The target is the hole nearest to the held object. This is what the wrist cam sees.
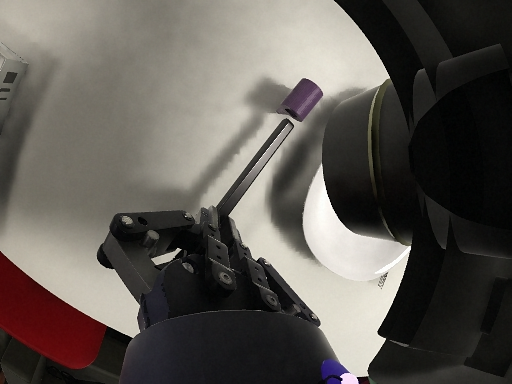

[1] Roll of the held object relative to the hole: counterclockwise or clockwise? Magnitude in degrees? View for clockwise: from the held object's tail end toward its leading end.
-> Hard to tell from this view: somewhere between 25° clockwise and 15° counterclockwise. A closer look or another angle would help.
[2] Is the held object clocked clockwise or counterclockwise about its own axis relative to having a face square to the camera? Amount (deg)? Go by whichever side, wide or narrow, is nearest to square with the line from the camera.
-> Unclear from this view: probably between 43° clockwise and 3° clockwise. I'd look again from closer, or from another side.
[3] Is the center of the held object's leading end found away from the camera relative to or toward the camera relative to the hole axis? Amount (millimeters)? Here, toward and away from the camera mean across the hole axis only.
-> Can't tell exactly from this view: somewhere between 3 mm toward and 11 mm away. A closer look or another angle would help.
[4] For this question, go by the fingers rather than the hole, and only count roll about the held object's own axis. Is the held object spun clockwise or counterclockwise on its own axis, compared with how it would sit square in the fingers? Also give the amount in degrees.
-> Unclear from this view: somewhere between 24° clockwise and 16° counterclockwise. A closer look or another angle would help.
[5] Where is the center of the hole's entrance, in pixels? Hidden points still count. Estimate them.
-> [291, 113]
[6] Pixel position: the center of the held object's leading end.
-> [290, 121]
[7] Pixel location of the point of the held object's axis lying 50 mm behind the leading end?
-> [253, 168]
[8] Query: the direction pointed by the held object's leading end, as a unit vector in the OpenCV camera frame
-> [0.61, -0.79, -0.06]
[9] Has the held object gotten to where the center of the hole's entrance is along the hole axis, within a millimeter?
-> No
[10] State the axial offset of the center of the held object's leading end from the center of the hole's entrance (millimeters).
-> 4 mm
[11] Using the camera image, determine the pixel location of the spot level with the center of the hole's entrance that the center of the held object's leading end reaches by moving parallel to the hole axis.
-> [293, 117]
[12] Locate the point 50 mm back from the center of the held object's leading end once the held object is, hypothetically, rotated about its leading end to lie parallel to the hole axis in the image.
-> [252, 167]
